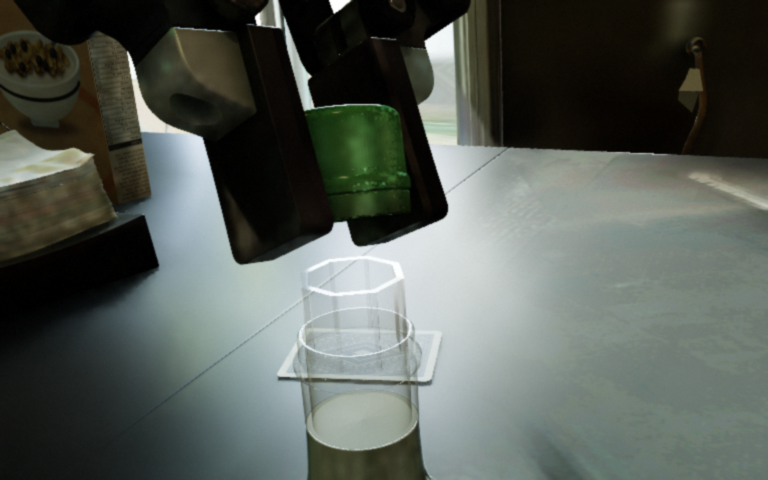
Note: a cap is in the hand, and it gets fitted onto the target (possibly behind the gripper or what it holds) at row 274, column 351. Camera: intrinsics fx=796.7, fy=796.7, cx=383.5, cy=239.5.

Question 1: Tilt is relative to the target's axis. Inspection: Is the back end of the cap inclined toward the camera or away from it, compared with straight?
The back end is inclined 19° away from the camera.
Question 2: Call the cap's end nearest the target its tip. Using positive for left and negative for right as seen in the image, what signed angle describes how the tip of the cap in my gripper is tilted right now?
-2°
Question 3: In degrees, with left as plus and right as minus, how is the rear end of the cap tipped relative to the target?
+2°
